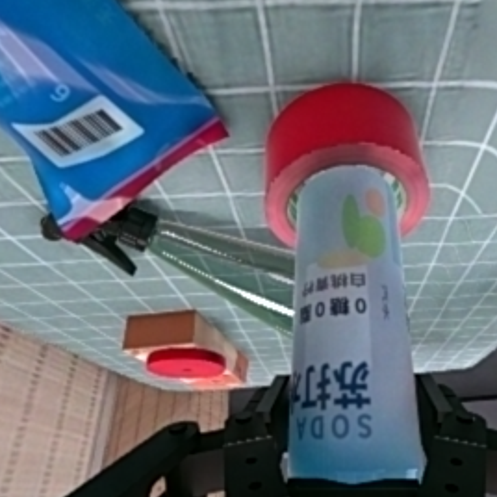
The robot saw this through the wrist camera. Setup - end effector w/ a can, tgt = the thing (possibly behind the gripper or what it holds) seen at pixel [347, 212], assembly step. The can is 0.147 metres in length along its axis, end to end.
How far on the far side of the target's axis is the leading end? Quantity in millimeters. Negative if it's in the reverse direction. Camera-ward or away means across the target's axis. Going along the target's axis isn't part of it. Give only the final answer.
-29
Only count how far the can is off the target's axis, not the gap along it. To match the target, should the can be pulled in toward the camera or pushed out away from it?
Pushed out
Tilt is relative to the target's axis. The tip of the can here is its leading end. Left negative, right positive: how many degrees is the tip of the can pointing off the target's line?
4°
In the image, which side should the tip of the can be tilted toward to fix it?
Left
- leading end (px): (346, 195)
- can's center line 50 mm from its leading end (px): (348, 278)
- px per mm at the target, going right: 1.6
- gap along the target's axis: 12 mm
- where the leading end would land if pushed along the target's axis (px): (344, 177)
